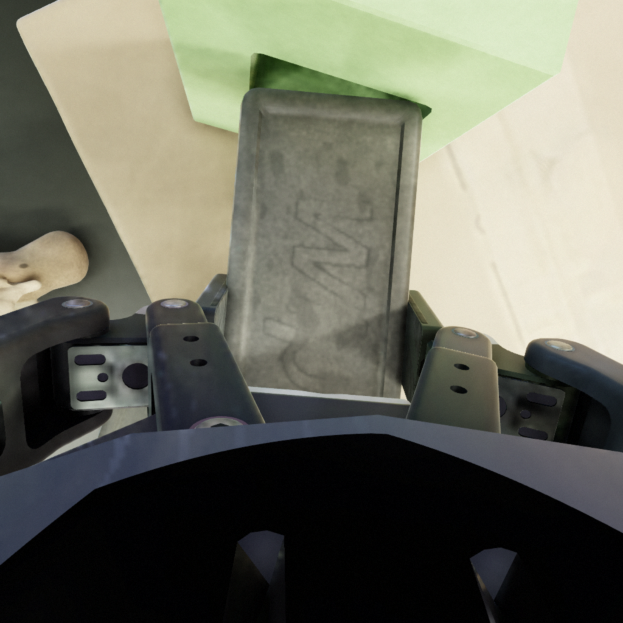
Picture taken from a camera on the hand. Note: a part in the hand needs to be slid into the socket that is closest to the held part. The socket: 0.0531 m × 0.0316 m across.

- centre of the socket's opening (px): (335, 101)
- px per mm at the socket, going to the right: 3.3
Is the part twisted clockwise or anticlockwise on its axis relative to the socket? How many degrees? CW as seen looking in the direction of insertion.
anticlockwise, 7 degrees
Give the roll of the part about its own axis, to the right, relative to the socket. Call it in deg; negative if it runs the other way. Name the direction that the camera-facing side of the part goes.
-7
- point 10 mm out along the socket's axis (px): (327, 133)
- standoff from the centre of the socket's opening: 4 mm
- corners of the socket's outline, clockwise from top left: (251, 50), (436, 108), (399, 139), (248, 94)
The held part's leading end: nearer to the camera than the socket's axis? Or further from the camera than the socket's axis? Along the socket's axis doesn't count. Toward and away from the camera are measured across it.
nearer
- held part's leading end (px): (330, 111)
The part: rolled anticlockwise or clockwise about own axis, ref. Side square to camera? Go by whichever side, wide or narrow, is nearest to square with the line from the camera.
clockwise
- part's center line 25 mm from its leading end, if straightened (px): (311, 192)
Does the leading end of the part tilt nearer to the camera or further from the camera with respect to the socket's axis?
further
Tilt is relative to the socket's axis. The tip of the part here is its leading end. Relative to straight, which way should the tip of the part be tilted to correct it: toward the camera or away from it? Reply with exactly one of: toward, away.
toward
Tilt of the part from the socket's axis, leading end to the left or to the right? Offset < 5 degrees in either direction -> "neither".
left
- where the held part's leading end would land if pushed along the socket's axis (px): (334, 98)
